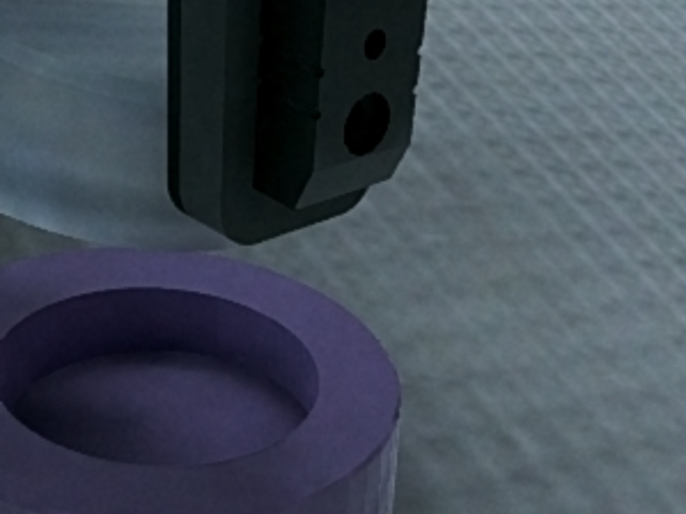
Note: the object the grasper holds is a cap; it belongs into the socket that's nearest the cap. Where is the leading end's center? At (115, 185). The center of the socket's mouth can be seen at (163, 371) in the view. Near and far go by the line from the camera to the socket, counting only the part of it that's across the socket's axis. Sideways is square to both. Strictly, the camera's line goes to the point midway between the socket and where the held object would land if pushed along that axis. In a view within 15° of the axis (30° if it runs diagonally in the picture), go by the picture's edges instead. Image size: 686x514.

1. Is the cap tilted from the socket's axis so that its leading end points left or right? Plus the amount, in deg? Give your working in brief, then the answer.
Leading end at (115, 185)
10 mm back along its center line: (122, 94)
If it were straight, that would be at (107, 98)
The difference has a component of 14.6 px right
At about 11.16 px/mm, that's 14.6 / 11.16 = 1.3 mm
Its tail end leans asin(1.3 / 10) = 7° that way, so its leading end points left
Final answer: left, 7 degrees

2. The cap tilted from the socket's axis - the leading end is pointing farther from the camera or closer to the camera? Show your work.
If it were straight, the cap would be seen about 59° from end-on
It's seen about 68° from end-on
Its tail end leans 68 - 59 = 9° farther from the camera, so its leading end points closer to the camera
Final answer: closer

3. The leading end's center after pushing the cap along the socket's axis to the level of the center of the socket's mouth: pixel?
(131, 367)
